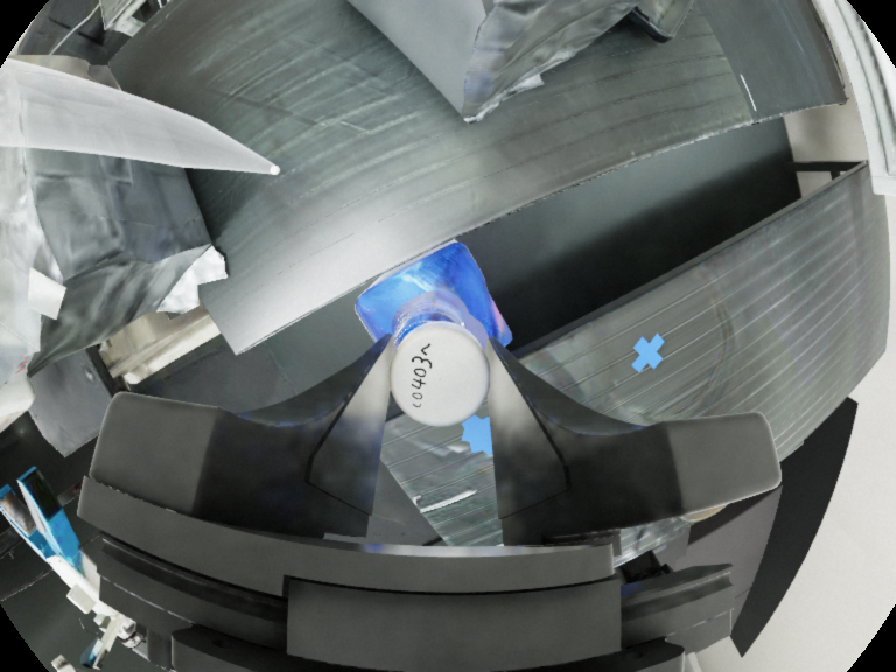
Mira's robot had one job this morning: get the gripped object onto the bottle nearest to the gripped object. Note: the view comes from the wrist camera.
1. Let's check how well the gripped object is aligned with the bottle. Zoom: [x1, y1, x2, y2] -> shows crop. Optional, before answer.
[310, 270, 500, 460]
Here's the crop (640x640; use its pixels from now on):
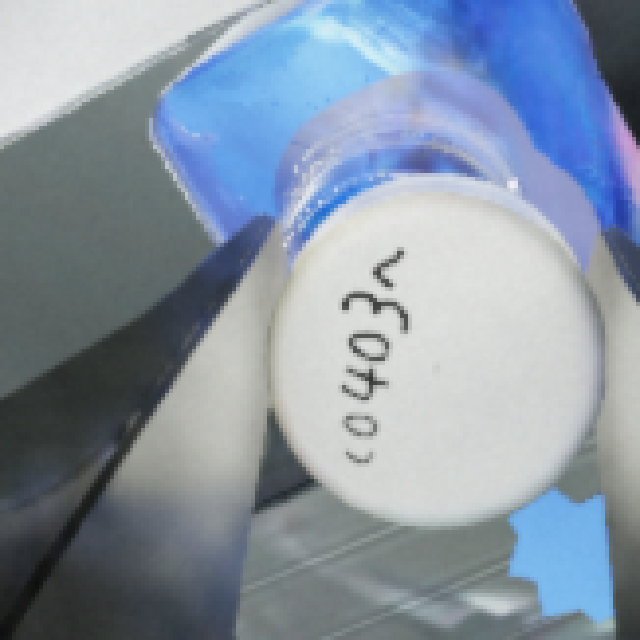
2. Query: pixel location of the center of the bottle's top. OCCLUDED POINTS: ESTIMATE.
(392, 287)
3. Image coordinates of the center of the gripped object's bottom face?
(436, 327)
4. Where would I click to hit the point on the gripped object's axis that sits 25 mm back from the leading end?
(436, 366)
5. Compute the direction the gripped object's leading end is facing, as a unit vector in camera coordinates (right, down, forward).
[-0.02, -0.09, 1.00]
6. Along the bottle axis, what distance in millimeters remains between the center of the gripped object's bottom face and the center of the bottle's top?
5.6 mm
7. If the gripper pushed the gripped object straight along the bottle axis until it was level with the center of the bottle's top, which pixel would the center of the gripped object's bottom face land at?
(436, 311)
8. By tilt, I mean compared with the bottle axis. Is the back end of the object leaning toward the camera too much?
Yes
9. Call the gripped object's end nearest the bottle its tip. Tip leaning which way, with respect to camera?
Away from the camera.
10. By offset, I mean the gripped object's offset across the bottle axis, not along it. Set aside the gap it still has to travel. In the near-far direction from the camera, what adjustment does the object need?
Move it nearer the camera.
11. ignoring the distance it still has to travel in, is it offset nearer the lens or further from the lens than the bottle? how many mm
further from the lens, 3.4 mm
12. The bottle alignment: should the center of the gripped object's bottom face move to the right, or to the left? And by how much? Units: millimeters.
Left, 6.0 mm
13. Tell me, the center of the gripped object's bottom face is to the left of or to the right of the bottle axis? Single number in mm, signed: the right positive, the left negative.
6.0
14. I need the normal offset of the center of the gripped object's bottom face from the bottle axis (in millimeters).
6.9 mm
